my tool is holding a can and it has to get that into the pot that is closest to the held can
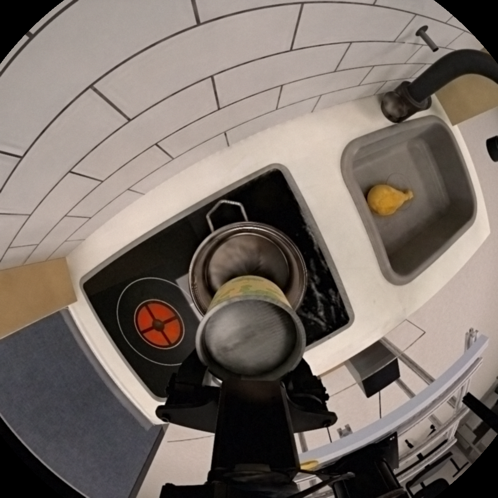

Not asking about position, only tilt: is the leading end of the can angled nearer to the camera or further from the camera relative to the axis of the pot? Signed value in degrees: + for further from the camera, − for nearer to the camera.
1

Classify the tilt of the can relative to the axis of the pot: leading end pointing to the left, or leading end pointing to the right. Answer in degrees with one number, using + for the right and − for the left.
0

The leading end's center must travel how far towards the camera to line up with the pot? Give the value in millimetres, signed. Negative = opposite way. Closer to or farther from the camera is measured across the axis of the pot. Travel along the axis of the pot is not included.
25.3

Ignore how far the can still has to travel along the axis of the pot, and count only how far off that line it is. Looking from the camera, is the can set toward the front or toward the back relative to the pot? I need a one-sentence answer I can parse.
It is set toward the back.

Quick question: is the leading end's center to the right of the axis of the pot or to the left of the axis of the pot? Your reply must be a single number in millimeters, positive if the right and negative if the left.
0.9

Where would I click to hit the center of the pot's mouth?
x=248, y=283

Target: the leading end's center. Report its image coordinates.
x=249, y=313

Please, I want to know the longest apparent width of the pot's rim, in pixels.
112 px

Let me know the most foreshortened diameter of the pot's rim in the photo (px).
107 px

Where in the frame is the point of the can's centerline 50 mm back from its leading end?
x=250, y=343

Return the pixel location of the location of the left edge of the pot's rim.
x=191, y=283

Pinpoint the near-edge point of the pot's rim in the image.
x=247, y=225

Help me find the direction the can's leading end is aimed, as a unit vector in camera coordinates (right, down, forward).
[-0.01, -0.09, 1.00]

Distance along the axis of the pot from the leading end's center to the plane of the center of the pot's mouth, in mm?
Can't tell exactly from nearly end-on: probably 0 to 17 mm. A look from the side would settle it.

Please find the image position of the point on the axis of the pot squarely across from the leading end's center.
x=248, y=284

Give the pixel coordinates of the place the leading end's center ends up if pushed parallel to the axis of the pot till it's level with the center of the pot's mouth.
x=249, y=312

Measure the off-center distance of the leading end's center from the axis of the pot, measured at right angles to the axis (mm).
25.3 mm
